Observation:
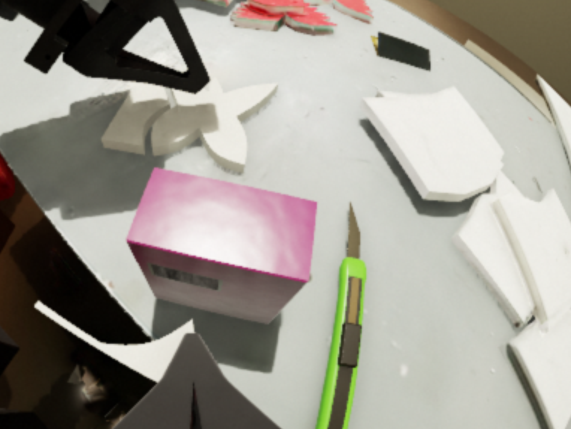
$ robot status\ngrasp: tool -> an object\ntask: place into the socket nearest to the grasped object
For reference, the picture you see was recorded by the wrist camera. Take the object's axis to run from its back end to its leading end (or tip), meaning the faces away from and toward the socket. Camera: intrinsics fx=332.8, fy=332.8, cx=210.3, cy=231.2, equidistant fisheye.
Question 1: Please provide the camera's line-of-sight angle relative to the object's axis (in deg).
78
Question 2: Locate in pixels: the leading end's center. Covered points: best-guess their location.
(192, 322)
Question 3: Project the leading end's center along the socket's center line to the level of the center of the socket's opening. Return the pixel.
(202, 284)
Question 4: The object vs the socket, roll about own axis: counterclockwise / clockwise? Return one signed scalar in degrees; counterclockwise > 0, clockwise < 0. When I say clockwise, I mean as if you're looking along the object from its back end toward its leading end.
-2
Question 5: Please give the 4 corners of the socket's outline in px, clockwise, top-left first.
(150, 263), (218, 280), (217, 290), (155, 275)
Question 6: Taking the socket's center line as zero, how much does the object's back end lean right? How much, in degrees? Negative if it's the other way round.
-13
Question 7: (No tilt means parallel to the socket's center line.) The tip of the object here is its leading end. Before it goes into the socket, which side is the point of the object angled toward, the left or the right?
It's angled toward the right.
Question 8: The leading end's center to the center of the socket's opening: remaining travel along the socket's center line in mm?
15.4 mm
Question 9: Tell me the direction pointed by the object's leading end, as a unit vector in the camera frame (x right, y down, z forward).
[0.43, -0.77, 0.46]
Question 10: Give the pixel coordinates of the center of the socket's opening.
(185, 277)
